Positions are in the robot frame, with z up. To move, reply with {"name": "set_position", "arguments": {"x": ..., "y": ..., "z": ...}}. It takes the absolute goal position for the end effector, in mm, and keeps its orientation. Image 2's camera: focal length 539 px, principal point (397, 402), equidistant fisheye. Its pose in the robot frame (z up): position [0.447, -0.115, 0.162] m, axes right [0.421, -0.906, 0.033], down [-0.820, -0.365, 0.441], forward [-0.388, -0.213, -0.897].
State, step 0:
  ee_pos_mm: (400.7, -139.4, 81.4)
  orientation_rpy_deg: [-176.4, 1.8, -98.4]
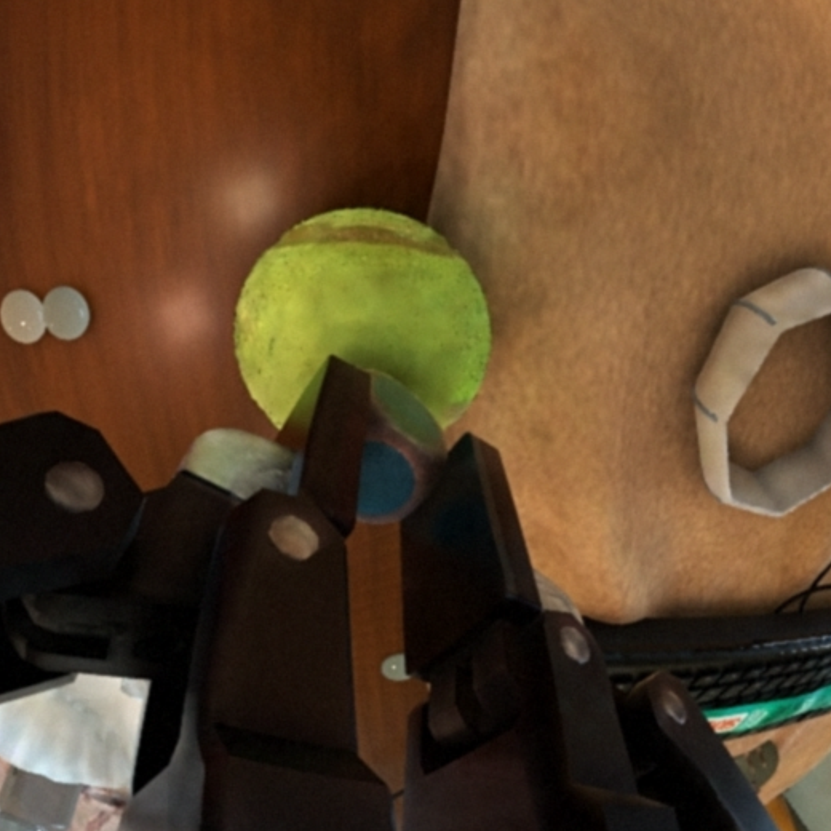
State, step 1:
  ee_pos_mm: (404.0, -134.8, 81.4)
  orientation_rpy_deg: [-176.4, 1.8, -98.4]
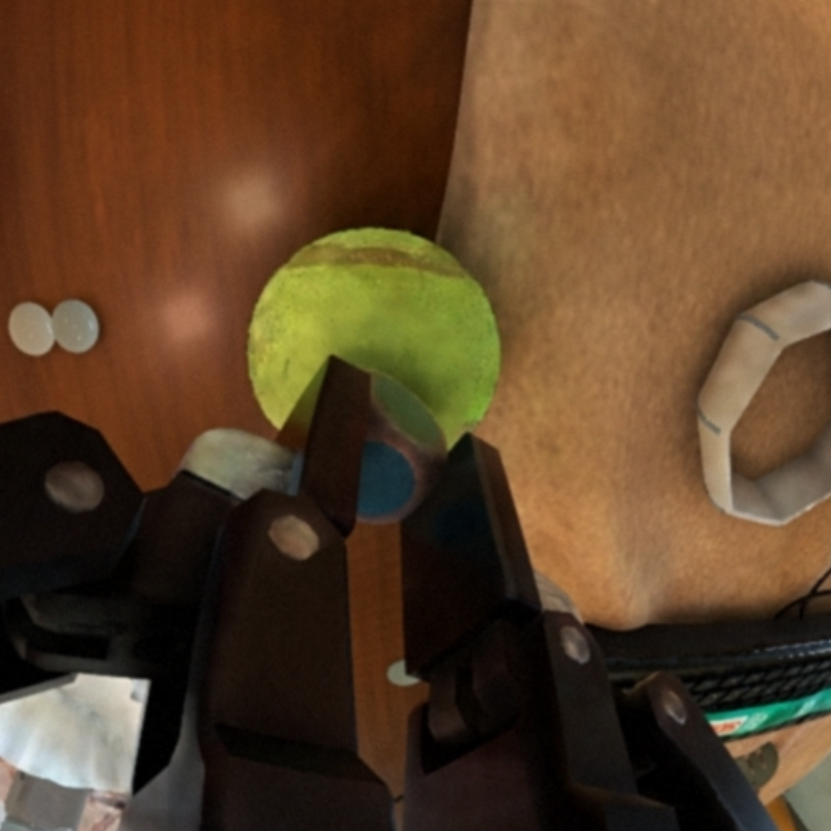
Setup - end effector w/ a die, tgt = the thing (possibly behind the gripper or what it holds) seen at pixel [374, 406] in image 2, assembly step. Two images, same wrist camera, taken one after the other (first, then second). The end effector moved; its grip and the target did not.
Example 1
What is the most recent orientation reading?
[-176.4, 1.8, -98.4]

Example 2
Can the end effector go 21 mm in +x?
{"name": "set_position", "arguments": {"x": 425.0, "y": -134.8, "z": 81.4}}

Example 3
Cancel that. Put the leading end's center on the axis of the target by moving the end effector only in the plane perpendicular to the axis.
{"name": "set_position", "arguments": {"x": 404.0, "y": -134.3, "z": 81.4}}
